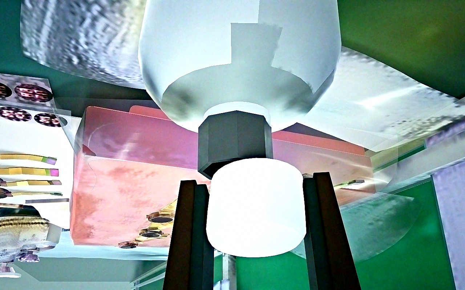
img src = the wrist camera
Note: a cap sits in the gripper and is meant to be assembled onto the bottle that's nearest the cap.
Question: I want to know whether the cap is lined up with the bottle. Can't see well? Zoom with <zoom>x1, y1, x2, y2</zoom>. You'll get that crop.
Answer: <zoom>120, 110, 300, 290</zoom>
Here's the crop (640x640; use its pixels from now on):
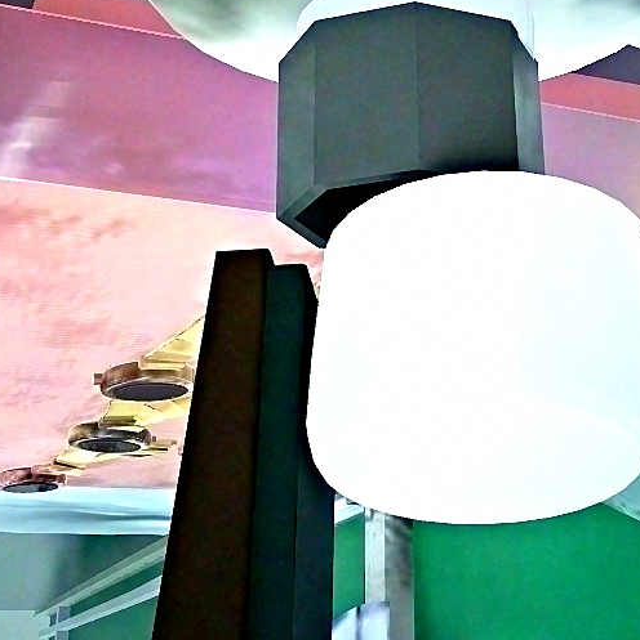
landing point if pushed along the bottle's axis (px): (484, 217)
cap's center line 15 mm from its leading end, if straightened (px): (494, 438)
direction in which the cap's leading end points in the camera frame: [0.00, -0.81, 0.59]
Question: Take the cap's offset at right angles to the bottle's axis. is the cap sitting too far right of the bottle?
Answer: yes
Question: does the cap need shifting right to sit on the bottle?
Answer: no
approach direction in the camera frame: [-0.02, -0.92, 0.39]
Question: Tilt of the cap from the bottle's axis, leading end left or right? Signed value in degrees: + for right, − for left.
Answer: 0.7
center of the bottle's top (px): (413, 217)
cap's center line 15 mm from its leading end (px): (493, 425)
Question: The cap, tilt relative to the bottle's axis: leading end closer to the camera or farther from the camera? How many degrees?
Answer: farther, 13.6°
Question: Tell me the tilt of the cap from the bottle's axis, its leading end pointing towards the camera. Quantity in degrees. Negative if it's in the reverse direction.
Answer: -13.6
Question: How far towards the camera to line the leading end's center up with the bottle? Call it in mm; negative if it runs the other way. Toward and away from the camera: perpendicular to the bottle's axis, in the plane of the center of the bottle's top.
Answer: 0.5
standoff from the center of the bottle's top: 4.1 mm
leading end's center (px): (486, 262)
